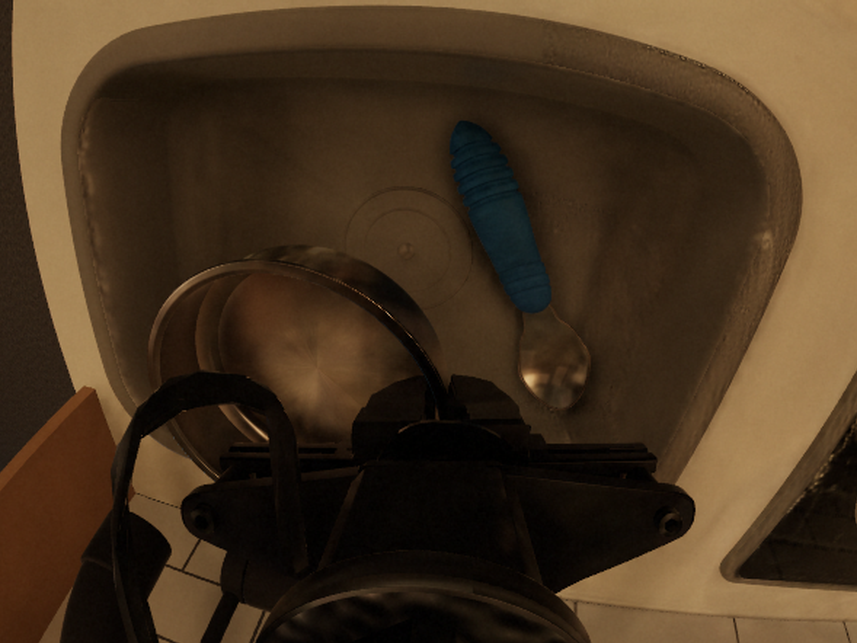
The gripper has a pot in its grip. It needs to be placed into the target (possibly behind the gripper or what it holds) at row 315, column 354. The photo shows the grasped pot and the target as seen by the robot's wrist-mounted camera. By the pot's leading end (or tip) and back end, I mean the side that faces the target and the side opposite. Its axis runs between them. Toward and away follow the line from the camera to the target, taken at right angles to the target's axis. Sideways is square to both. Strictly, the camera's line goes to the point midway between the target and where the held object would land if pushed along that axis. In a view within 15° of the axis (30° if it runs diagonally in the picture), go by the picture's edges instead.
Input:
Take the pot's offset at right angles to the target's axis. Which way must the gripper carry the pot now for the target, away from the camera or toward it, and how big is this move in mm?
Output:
Toward the camera, 23.9 mm.

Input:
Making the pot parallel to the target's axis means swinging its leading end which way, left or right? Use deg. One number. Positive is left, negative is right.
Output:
-1

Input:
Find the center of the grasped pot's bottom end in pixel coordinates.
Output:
(318, 366)

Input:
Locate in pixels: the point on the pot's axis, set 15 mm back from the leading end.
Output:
(301, 392)

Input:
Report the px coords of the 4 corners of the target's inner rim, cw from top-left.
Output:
(67, 75), (799, 142), (617, 543), (137, 437)

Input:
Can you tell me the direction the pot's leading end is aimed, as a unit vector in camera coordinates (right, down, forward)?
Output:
[0.14, -0.62, 0.77]

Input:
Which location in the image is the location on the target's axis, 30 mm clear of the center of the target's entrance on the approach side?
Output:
(319, 366)

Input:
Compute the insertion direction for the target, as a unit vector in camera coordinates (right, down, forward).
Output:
[0.15, -0.61, 0.78]

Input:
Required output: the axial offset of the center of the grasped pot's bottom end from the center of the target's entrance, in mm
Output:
1.3

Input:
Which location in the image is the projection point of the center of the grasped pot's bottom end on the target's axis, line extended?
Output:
(353, 317)

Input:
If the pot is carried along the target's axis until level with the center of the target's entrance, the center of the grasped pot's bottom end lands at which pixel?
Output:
(319, 364)
